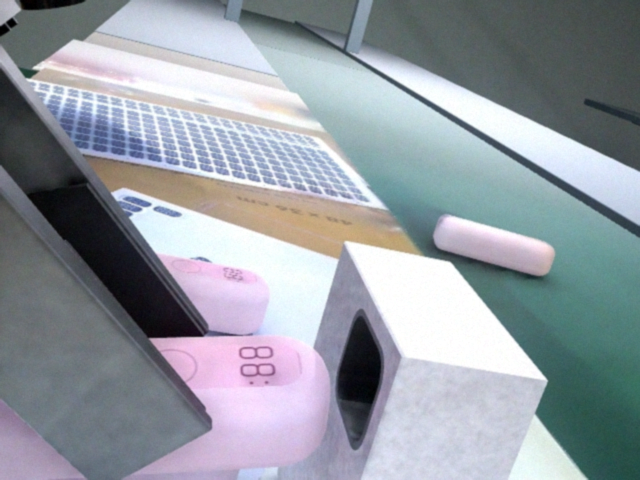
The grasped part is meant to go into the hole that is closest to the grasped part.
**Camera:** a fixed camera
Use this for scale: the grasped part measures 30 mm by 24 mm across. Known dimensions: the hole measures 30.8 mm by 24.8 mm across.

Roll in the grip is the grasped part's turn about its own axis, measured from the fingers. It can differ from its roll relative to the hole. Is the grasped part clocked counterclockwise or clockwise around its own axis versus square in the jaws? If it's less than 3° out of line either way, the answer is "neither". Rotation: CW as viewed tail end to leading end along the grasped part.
Clockwise
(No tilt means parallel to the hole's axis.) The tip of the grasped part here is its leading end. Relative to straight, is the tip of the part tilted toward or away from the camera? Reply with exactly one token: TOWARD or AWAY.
TOWARD
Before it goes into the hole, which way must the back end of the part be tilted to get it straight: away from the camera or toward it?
The back end must be tilted 6° toward the camera.
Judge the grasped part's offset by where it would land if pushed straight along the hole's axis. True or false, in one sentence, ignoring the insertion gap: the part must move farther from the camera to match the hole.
False, it must not move farther from the camera.
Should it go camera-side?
Yes.
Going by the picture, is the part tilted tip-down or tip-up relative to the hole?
tip-up
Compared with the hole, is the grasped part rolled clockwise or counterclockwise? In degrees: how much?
Clockwise, 13°
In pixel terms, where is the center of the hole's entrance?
[357, 376]
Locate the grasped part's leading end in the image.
[327, 397]
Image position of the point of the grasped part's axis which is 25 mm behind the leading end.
[229, 401]
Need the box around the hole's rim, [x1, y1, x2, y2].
[337, 315, 380, 441]
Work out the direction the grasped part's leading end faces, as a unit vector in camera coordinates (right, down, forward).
[0.99, -0.01, 0.16]
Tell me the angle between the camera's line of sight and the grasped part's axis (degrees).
81°
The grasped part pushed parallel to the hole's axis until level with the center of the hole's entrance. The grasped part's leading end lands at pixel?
[348, 400]
